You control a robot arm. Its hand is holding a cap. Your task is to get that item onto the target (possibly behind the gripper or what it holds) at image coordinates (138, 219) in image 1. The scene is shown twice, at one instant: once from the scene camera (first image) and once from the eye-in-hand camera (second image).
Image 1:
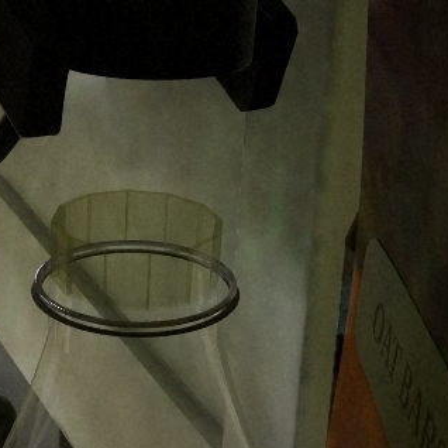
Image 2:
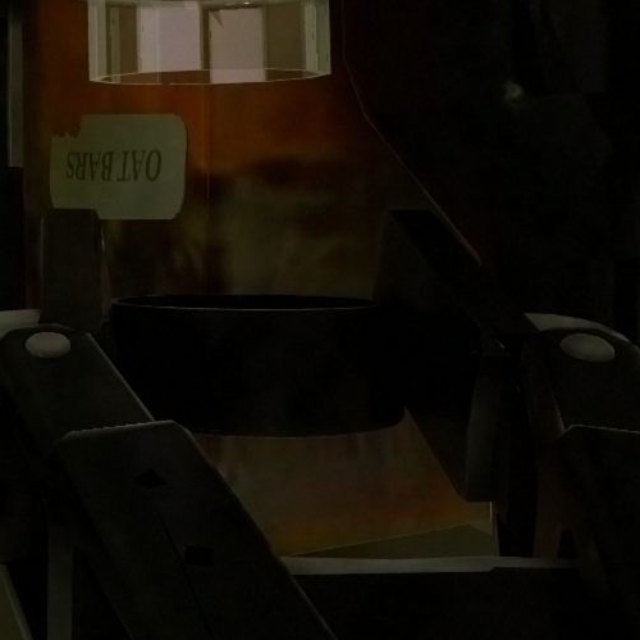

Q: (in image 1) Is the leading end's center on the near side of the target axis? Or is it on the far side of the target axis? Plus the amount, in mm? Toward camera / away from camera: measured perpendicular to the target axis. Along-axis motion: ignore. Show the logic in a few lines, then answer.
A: Image 1: leading end at (151, 59), target at (138, 219)
Image 2: leading end at (245, 299), target at (206, 78)
Let g be the gap along the axis, d the offset away from image 1's camera, and s the offset to the right in image 1
s ≈ 1.5 mm
In image 1 it looks 30.2 mm out along the axis: 0.92 g + 0.38 d = 30.2
In image 2 it looks 4.8 mm across the axis (right is positive): 0.59 d + 0.81 s = 4.8
Solving: g = 30.3 mm, d = 6.1 mm
Final answer: Far side, 6.1 mm
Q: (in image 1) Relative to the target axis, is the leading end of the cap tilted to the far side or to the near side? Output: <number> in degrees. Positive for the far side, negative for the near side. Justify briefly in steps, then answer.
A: Leading end at (151, 59)
10 mm back along its center line: (152, 5)
If it were straight, that would be at (152, 6)
The difference has a component of 0.8 px to the far side
At about 1.28 px/mm, that's 0.8 / 1.28 = 0.6 mm
Its tail end leans asin(0.6 / 10) = 3° that way, so its leading end points to the near side
Final answer: -3
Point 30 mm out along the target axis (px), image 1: (142, 68)
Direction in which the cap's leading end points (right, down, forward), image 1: [-0.05, 0.93, 0.36]
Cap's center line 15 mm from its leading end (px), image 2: (249, 412)
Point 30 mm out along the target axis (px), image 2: (209, 293)
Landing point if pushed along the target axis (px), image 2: (242, 76)
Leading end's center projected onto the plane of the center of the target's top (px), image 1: (146, 208)
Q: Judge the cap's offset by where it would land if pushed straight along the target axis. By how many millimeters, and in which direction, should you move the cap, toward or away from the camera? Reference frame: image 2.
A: 3.9 mm away from the camera
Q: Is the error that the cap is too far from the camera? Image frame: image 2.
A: No
